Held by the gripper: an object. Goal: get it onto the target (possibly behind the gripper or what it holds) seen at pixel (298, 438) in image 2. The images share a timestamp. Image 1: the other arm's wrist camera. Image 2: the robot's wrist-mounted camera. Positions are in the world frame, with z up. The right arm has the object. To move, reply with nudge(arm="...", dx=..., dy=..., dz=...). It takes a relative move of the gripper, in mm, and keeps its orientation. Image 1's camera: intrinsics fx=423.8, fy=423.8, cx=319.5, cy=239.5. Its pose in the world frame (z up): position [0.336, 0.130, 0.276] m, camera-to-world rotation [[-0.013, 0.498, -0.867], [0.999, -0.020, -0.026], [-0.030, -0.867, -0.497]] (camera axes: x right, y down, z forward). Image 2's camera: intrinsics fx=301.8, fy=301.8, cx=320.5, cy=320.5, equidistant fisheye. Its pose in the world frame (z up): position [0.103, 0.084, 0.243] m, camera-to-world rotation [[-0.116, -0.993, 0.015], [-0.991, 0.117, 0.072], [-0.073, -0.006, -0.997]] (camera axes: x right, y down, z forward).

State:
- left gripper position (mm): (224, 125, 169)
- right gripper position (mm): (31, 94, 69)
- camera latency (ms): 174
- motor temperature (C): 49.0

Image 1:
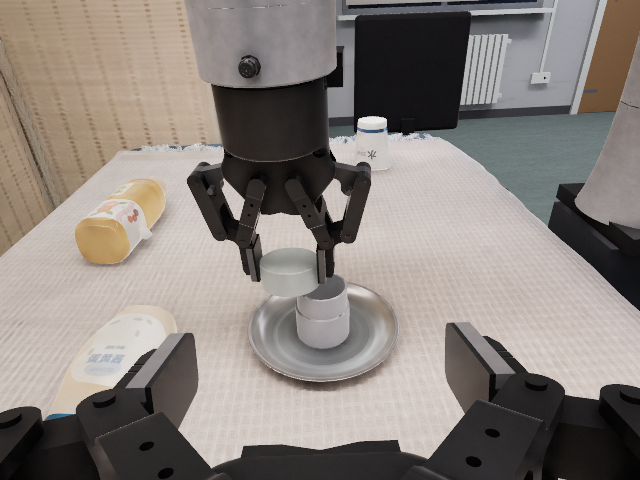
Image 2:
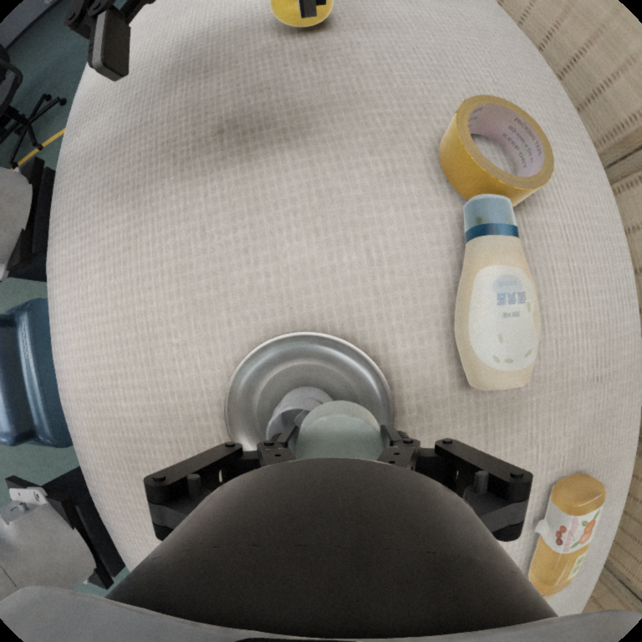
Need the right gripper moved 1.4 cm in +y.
nudge(arm="right", dx=0, dy=14, dz=0)

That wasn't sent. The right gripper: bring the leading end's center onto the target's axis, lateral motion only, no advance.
nudge(arm="right", dx=0, dy=27, dz=0)
